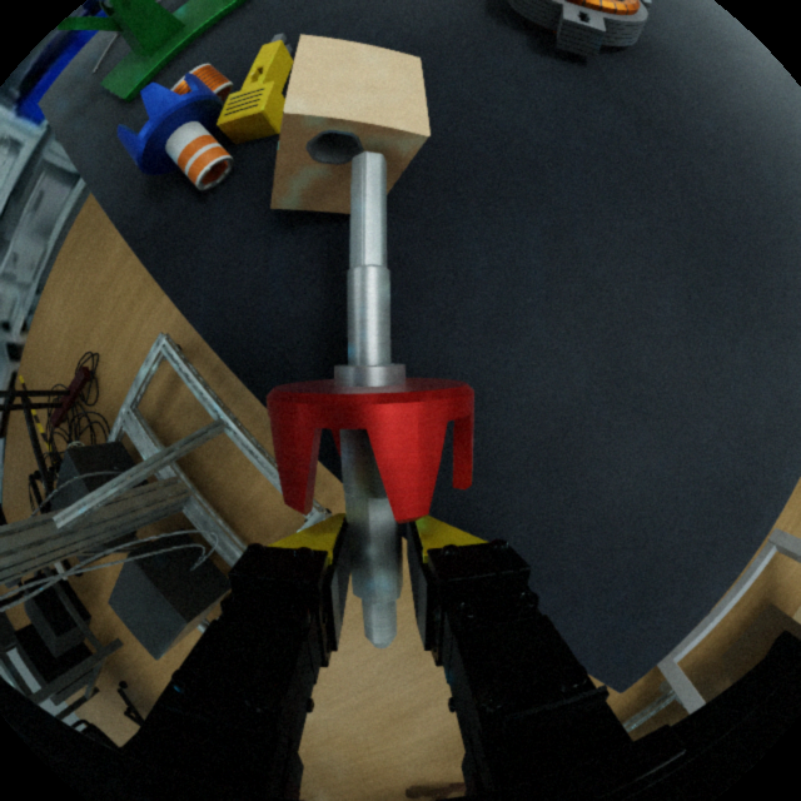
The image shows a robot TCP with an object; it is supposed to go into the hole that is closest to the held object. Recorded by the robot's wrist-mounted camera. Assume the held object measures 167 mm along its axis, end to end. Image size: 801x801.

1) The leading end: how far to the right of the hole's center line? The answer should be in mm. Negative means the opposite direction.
10.8
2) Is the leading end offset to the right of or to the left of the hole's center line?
right
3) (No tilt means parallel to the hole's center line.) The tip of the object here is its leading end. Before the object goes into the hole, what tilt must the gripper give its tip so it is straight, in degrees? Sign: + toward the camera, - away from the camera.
-6.6°
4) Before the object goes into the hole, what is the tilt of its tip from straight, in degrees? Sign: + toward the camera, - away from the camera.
+6.6°
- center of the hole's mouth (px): (334, 148)
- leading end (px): (369, 158)
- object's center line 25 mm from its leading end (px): (368, 229)
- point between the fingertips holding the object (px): (376, 526)
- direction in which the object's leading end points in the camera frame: [-0.01, -0.99, -0.13]
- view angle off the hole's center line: 49.4°
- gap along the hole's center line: 5.0 mm
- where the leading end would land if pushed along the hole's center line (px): (369, 147)
